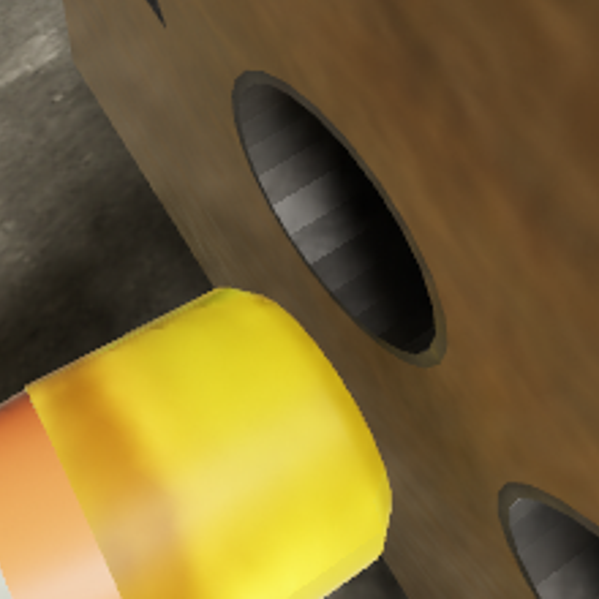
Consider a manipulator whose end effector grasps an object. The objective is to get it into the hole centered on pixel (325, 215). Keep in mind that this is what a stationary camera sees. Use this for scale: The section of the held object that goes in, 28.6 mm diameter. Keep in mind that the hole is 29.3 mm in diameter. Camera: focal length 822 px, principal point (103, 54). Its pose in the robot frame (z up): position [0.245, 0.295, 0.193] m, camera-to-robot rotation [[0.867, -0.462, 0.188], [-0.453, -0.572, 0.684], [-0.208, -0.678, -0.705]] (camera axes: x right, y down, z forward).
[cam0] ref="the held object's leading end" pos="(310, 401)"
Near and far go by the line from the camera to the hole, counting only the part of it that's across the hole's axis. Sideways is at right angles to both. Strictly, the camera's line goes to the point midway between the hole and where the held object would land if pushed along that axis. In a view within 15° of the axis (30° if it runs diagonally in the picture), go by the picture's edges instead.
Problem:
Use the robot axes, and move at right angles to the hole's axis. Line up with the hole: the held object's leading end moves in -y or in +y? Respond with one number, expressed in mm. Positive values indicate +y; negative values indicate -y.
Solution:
8.6
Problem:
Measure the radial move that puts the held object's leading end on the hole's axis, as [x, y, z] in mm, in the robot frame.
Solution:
[0.0, 8.6, 16.0]
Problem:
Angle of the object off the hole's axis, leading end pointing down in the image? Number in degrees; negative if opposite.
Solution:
2
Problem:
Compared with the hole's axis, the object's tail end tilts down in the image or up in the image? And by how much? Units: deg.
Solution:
2 degrees up
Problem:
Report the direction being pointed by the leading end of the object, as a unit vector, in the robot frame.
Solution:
[0.99, 0.00, -0.10]
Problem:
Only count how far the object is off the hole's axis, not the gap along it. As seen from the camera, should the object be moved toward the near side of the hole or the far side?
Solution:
near
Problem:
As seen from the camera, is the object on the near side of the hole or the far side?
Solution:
far
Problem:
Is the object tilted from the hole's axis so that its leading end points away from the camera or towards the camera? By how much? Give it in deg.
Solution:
5 degrees away
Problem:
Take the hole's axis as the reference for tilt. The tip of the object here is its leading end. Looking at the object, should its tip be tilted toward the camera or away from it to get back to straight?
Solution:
toward
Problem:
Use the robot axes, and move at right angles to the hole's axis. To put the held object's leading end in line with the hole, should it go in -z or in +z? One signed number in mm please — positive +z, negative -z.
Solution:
16.0
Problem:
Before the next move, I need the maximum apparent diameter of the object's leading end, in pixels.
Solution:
286
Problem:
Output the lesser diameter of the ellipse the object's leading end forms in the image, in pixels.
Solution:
74
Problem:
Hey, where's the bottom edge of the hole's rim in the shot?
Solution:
(422, 353)
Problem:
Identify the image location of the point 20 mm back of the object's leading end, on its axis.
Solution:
(140, 504)
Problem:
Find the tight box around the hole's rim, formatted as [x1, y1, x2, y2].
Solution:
[239, 82, 435, 354]
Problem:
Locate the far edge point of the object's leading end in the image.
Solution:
(279, 410)
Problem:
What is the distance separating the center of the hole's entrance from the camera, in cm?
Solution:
8.5 cm
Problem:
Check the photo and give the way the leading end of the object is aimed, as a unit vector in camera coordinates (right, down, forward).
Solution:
[0.89, -0.39, 0.26]
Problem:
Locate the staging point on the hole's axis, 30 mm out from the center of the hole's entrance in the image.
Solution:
(57, 379)
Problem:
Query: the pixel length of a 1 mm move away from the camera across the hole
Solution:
3.3
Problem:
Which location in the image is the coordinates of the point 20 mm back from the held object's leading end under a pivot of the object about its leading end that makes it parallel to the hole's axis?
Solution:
(143, 511)
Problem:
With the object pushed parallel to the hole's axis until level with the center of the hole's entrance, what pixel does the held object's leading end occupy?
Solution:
(380, 355)
